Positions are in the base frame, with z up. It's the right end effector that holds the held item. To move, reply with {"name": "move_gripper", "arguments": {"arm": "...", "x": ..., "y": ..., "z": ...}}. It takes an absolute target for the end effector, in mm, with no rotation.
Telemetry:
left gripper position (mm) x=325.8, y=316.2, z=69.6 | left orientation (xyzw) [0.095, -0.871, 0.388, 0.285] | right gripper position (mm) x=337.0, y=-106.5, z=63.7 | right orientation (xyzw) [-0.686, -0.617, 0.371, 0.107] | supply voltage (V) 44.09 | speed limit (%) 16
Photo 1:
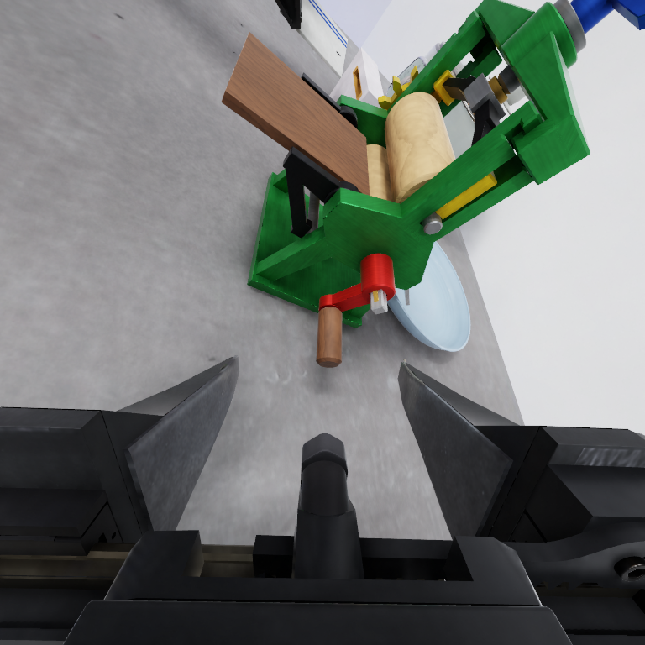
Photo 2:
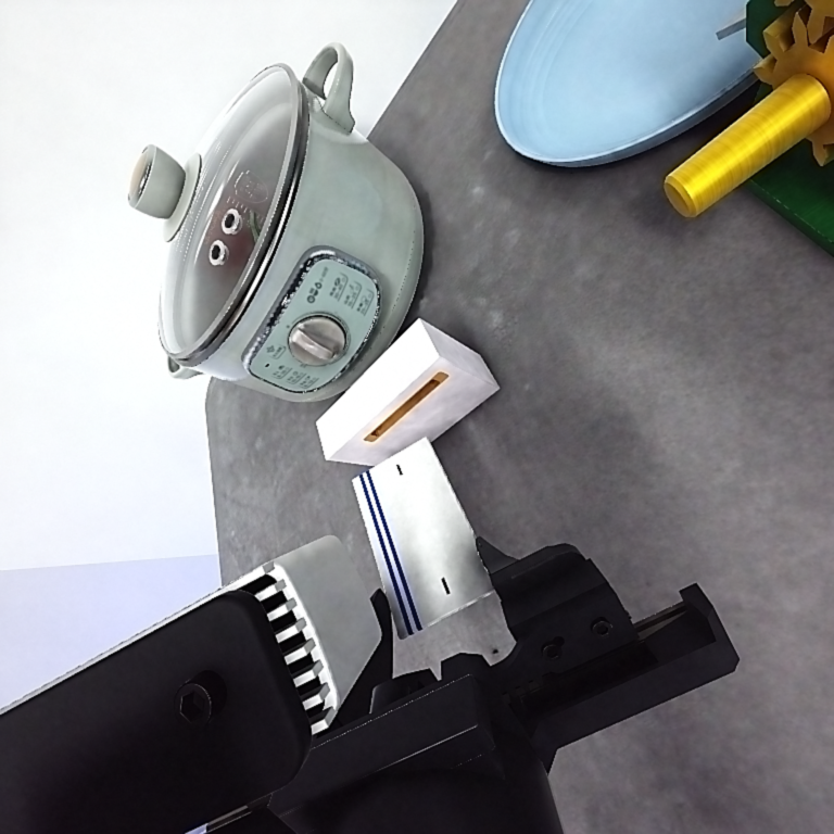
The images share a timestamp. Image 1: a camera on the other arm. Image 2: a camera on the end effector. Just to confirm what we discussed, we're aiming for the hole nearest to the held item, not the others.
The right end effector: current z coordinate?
63.7
